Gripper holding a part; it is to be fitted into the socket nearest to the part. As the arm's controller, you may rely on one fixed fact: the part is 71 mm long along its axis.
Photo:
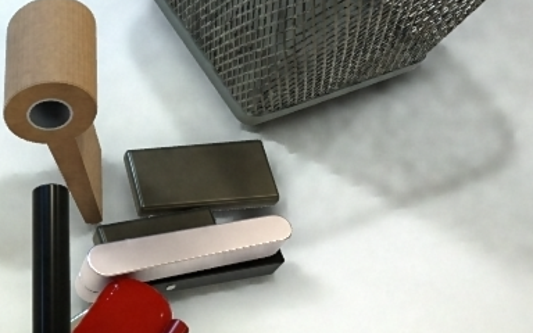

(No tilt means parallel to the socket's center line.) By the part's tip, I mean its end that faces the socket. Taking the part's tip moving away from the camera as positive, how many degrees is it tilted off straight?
-12°
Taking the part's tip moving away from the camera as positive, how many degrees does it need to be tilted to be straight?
12°
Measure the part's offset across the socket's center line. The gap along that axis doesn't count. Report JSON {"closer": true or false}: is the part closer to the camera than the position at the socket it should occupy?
{"closer": true}
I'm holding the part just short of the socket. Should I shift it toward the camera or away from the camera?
I should shift it away from the camera.
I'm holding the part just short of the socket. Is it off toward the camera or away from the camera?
It's off toward the camera.
